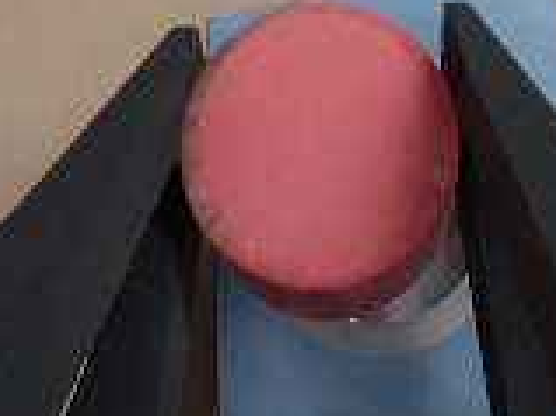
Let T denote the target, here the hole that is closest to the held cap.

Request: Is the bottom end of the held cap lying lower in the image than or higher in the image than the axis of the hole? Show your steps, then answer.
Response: Leading end at [327, 170], hole at [372, 184]
Gap along the axis ≈ 15.7 mm
Pushed straight in, it lands at [351, 192]
Its miss has a component of 7.1 px toward the bottom of the picture
Scale that way ≈ 7.46 px/mm
Offset = 7.1 / 7.46 = 1.0 mm
Answer: Lower
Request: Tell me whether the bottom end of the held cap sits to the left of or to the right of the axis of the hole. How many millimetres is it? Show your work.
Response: Leading end at [327, 170], hole at [372, 184]
Gap along the axis ≈ 15.7 mm
Pushed straight in, it lands at [351, 192]
Its miss has a component of 21.4 px to the left
Scale that way ≈ 6.65 px/mm
Offset = 21.4 / 6.65 = 3.2 mm
Answer: Left, 3.2 mm
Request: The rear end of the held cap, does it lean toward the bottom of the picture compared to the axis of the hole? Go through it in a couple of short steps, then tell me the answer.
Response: Leading end at [327, 170]
10 mm back along its center line: [321, 145]
If it were straight, that would be at [309, 152]
The difference has a component of 6.6 px toward the top of the picture
At about 9.02 px/mm, that's 6.6 / 9.02 = 0.7 mm
Its rear end leans asin(0.7 / 10) = 4° that way, so its leading end points toward the bottom of the picture
Answer: No
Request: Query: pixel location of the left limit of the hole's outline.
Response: [263, 189]
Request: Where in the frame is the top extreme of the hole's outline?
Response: [367, 70]
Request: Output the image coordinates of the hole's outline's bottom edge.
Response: [377, 324]
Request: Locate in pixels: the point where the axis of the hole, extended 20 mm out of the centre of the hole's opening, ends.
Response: [345, 153]
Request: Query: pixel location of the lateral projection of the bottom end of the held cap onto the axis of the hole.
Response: [351, 161]
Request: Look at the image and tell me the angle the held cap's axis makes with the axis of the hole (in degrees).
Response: 10°
